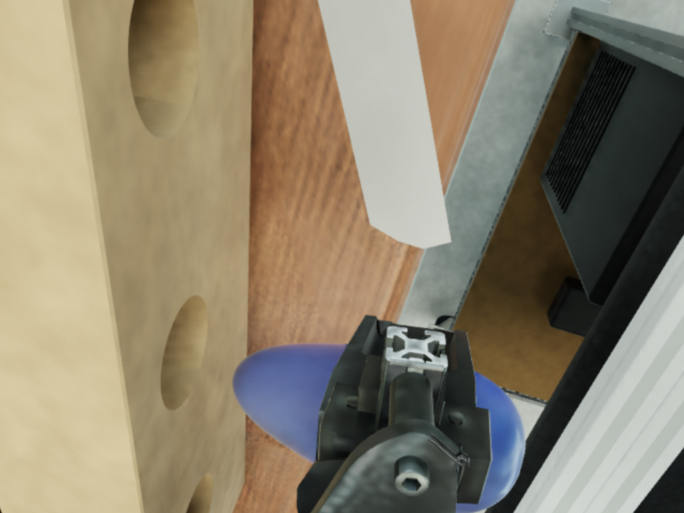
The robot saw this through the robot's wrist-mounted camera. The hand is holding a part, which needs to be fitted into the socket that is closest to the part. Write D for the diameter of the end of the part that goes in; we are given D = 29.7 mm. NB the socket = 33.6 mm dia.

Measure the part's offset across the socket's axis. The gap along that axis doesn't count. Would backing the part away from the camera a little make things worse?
Yes

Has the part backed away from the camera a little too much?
Yes

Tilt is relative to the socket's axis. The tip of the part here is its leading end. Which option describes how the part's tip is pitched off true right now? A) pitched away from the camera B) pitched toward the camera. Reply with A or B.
A

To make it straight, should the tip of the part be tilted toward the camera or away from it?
The tip should be tilted 14° toward the camera.

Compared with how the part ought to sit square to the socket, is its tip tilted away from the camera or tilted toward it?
Away from the camera

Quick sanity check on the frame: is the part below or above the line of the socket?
Below

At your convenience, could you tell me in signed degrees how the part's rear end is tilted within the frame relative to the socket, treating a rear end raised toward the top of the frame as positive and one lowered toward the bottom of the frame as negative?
-5°

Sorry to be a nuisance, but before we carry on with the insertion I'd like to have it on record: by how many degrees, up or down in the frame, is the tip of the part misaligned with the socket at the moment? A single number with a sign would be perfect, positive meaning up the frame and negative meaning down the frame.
+5°
